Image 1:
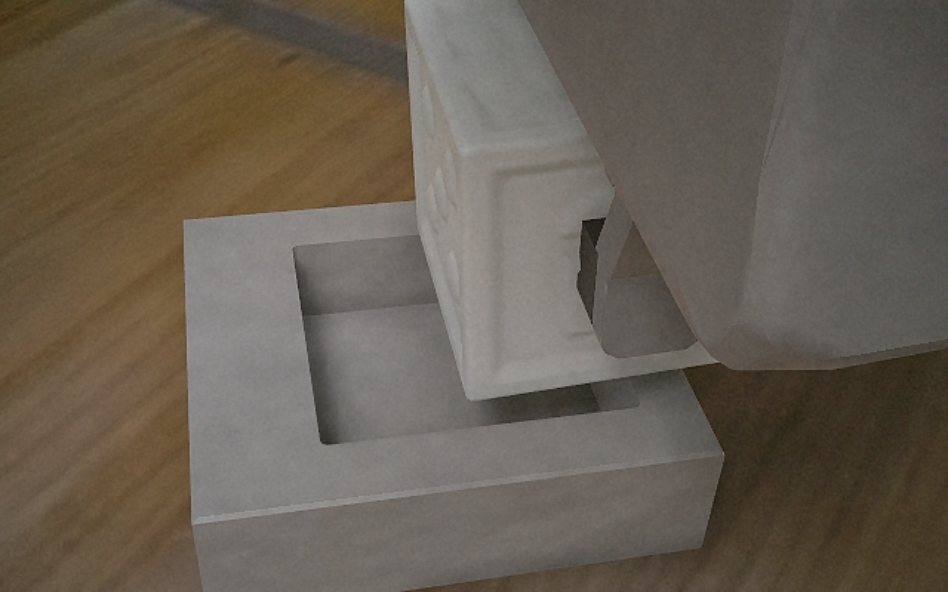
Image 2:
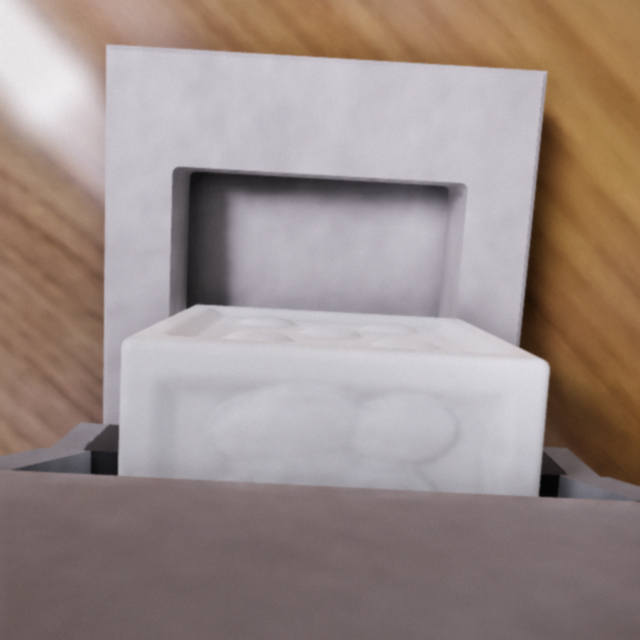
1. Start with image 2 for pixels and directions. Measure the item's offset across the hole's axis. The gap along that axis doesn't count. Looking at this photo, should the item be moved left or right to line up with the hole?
It should be moved left.

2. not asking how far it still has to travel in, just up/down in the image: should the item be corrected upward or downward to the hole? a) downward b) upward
b

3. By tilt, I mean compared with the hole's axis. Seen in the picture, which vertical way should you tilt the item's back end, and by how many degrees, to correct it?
Down, 3°

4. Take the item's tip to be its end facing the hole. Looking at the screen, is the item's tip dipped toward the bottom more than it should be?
Yes

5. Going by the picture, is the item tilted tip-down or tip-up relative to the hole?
tip-down
